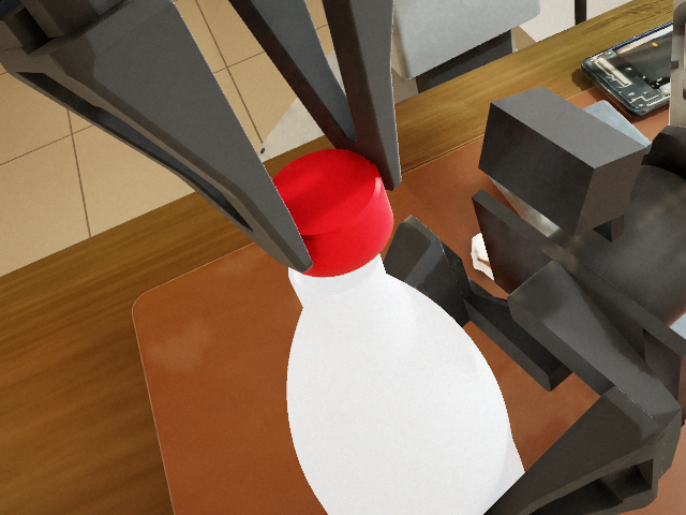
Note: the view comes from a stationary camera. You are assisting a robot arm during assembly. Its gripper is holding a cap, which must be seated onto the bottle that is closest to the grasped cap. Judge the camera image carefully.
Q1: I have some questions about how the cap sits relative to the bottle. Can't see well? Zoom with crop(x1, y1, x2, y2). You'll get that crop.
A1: crop(230, 140, 450, 360)
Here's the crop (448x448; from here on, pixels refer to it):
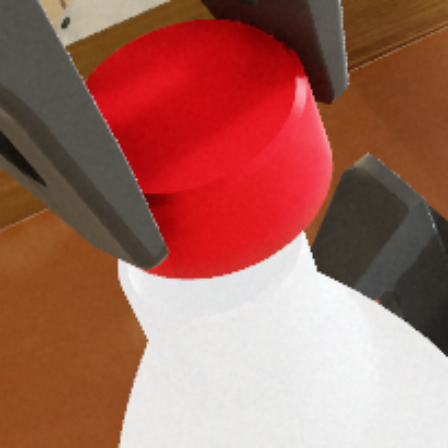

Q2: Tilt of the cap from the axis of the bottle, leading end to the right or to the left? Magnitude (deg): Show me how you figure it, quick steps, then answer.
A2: Leading end at (214, 184)
10 mm back along its center line: (192, 132)
If it were straight, that would be at (194, 132)
The difference has a component of 1.4 px to the left
At about 8.12 px/mm, that's 1.4 / 8.12 = 0.2 mm
Its upper end leans asin(0.2 / 10) = 1° that way, so its leading end points to the right
Final answer: Right, 1°

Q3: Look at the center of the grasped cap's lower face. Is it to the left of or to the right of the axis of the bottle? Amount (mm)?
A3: Right, 3.5 mm

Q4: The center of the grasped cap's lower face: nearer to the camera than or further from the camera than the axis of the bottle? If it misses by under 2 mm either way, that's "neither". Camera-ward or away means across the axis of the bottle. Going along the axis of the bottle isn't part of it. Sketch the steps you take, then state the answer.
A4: Leading end at (214, 184), bottle at (209, 247)
Gap along the axis ≈ 6.3 mm
Pushed straight on, it lands at (225, 215)
Its miss has a component of 23.7 px further from the camera
Scale that way ≈ 5.72 px/mm
Offset = 23.7 / 5.72 = 4.1 mm
Final answer: Further

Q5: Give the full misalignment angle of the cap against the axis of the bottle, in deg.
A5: 1°
